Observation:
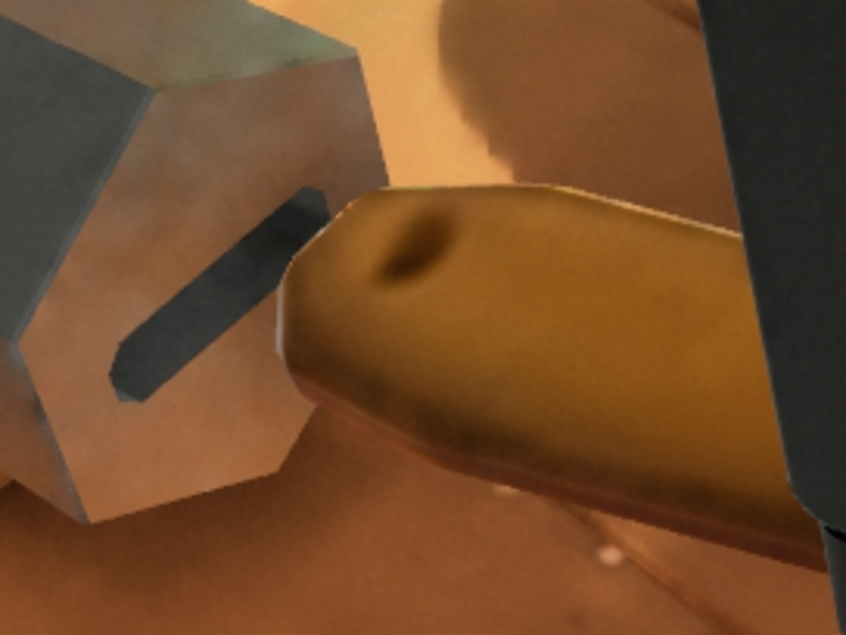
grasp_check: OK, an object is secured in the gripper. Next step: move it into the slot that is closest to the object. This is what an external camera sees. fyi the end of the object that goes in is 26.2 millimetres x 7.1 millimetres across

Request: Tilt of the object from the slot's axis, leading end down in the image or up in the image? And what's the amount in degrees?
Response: Down, 7.7°
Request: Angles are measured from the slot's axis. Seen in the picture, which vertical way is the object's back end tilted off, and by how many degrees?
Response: Up, 7.7°
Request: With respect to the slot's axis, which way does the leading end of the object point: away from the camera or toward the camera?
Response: Toward
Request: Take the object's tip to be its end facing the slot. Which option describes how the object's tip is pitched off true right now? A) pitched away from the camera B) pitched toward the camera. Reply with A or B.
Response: B
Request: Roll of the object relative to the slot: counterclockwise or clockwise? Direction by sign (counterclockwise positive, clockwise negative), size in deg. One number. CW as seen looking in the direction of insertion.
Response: 9.4
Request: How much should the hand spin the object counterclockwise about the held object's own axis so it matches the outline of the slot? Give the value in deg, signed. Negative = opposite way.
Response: -9.4
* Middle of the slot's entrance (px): (221, 296)
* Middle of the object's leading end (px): (304, 259)
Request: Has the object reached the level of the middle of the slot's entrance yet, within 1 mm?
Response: No
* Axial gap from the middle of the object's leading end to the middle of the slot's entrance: 6.6 mm
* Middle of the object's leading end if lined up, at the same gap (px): (269, 322)
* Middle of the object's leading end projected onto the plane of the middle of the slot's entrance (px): (254, 234)
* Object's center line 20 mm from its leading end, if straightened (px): (465, 343)
